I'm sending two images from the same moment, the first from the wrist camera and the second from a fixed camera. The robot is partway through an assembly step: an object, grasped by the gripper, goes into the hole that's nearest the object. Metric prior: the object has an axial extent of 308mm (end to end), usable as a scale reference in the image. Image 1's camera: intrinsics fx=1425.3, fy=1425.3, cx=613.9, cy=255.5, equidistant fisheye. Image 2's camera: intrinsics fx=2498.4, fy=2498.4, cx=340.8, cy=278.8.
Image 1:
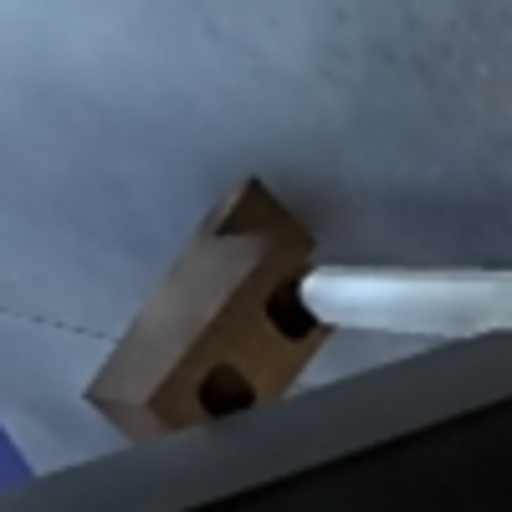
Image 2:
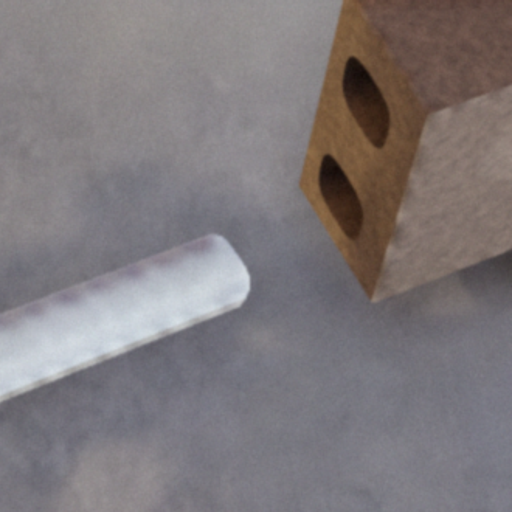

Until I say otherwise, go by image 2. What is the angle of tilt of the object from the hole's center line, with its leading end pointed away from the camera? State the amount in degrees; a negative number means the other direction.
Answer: 7

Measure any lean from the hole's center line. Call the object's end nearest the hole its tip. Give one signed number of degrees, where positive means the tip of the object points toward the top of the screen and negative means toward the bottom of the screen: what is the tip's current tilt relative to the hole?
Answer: 2

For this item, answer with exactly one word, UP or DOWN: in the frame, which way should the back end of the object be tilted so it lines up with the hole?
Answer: UP

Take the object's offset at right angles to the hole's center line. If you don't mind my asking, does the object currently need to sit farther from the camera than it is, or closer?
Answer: farther

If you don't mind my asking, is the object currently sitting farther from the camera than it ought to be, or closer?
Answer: closer
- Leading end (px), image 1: (324, 296)
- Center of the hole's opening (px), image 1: (293, 310)
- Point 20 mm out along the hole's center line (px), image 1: (342, 309)
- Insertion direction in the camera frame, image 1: [-0.68, 0.04, 0.74]
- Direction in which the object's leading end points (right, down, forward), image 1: [-0.57, 0.02, 0.82]
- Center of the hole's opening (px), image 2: (340, 197)
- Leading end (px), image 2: (231, 267)
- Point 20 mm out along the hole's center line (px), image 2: (224, 240)
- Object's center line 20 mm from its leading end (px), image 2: (116, 314)
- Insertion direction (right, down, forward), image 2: [0.87, -0.33, 0.38]
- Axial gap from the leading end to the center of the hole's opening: 22 mm
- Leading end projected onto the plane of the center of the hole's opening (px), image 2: (359, 220)
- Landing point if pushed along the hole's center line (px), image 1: (271, 297)

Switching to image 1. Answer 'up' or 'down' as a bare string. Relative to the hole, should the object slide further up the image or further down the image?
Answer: down

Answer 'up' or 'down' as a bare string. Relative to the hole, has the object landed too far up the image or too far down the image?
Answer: up
